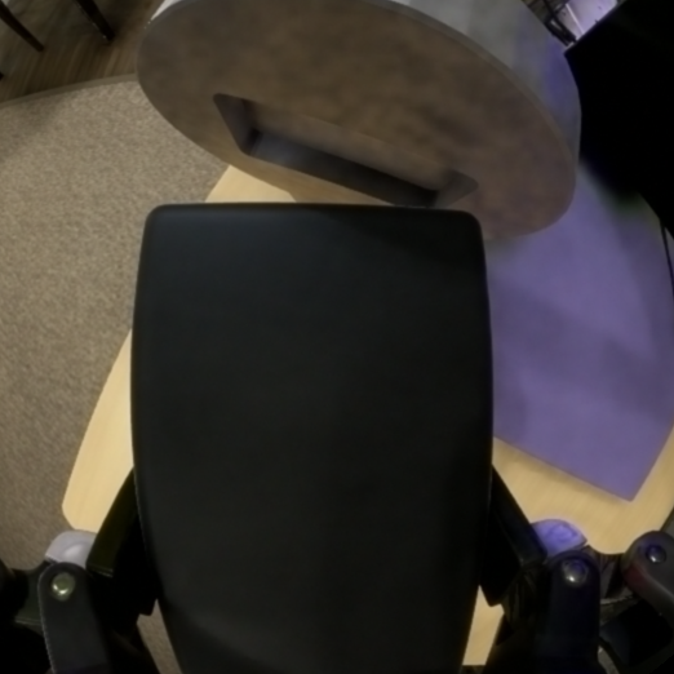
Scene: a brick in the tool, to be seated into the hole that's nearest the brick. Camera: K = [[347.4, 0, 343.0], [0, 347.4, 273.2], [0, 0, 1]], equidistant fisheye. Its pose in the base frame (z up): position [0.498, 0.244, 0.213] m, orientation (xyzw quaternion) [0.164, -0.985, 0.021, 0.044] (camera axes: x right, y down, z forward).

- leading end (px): (313, 234)
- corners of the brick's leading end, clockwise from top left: (149, 199), (478, 206), (420, 260), (204, 256)
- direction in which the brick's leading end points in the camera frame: [-0.01, -0.97, 0.23]
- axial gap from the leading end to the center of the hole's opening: 26 mm
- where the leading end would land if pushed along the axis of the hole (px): (345, 146)
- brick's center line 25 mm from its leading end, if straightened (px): (282, 324)

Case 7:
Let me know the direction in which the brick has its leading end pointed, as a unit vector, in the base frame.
[0.30, -0.93, -0.21]

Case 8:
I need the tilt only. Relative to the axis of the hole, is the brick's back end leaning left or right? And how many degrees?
17° right

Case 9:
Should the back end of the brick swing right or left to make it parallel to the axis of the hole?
left

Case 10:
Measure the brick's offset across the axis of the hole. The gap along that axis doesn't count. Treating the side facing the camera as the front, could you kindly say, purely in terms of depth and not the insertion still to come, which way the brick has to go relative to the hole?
Toward the back

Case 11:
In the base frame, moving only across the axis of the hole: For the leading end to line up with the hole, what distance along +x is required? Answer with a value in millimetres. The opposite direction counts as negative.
1

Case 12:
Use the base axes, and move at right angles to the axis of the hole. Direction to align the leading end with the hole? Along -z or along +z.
-z

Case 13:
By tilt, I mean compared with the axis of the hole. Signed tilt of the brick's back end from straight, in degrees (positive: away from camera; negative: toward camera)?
-13°

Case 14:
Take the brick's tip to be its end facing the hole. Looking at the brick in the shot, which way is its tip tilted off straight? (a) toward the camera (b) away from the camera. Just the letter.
b
